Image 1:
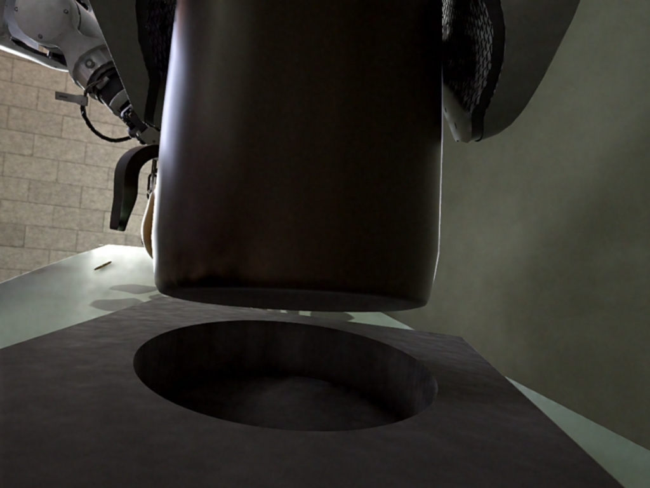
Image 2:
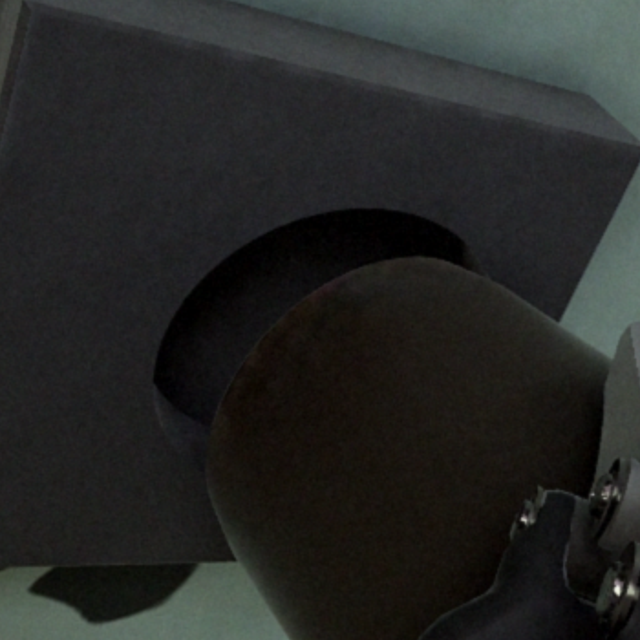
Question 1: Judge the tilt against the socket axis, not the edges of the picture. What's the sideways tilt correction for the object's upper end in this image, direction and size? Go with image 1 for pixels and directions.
Right, 3°

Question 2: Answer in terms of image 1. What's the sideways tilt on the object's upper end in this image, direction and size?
Left, 3°

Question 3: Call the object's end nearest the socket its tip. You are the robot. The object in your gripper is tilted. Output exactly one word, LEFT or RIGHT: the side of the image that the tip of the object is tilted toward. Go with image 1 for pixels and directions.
RIGHT

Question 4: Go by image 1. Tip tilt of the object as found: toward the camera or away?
As found, the tip is tilted 15° toward the camera.

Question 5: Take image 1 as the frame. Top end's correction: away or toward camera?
toward
